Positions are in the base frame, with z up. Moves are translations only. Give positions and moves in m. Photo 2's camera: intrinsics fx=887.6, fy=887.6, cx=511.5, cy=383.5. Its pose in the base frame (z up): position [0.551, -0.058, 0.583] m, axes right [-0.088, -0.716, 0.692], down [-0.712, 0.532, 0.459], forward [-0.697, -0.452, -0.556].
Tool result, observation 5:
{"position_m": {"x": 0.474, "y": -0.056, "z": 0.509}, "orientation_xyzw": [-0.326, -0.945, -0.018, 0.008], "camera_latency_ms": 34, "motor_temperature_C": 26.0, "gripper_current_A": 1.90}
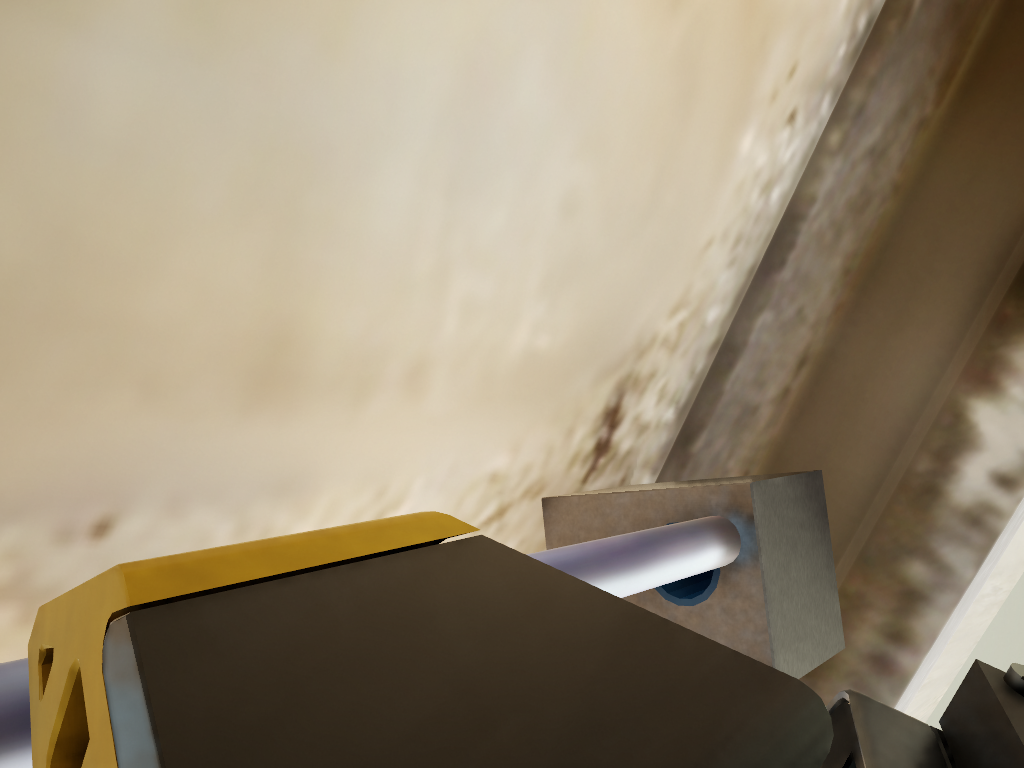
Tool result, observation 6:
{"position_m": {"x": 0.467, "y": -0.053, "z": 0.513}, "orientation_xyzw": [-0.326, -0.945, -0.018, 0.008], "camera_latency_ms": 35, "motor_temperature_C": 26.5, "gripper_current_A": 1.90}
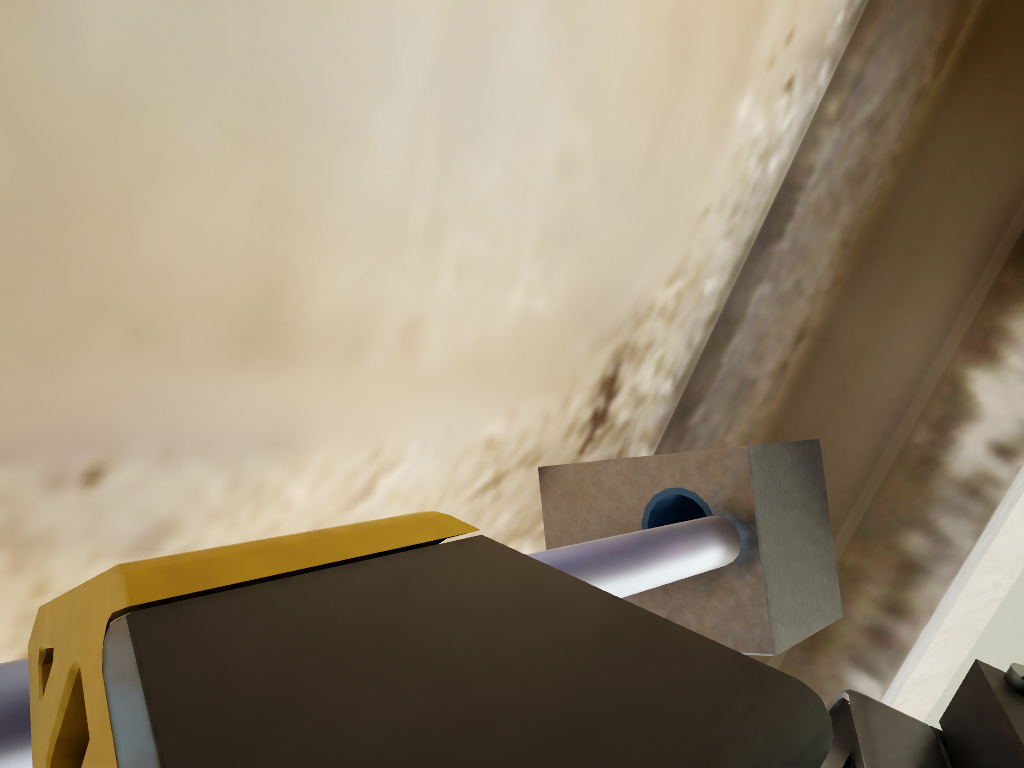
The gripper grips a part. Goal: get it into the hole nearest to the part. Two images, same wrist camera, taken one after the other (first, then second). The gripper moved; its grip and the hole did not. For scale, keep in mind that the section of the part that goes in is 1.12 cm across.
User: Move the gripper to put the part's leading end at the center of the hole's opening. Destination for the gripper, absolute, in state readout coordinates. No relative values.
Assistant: {"x": 0.463, "y": -0.052, "z": 0.503}

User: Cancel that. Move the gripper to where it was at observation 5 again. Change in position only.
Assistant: {"x": 0.007, "y": -0.003, "z": -0.004}
